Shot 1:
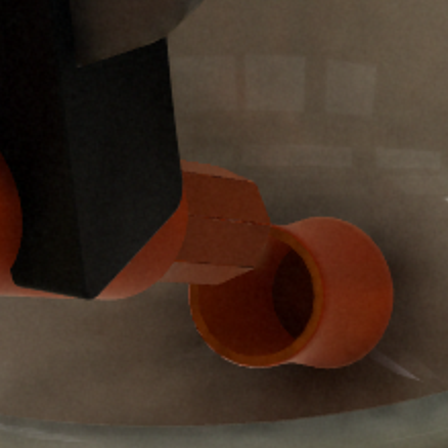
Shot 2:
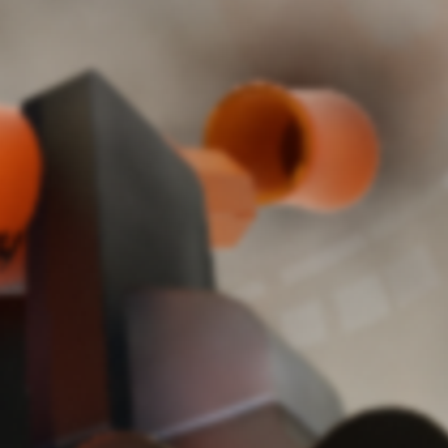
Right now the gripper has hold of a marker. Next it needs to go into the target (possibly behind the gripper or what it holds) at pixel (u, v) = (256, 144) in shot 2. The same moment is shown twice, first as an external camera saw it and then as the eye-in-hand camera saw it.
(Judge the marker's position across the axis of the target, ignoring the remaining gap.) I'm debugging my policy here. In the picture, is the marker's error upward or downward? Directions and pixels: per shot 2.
Downward
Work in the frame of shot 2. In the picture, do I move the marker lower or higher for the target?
Move it higher in the picture.
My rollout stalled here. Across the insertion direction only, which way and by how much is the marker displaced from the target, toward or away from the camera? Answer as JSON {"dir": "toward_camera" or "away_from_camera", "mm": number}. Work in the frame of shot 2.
{"dir": "toward_camera", "mm": 2.5}
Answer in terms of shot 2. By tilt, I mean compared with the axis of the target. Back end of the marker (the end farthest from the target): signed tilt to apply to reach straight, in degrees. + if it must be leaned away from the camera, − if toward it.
4°
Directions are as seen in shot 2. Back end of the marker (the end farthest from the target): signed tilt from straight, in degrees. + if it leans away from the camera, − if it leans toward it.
-4°
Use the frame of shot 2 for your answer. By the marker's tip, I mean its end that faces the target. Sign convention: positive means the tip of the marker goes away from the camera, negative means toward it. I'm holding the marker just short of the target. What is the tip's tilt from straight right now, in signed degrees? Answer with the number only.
4
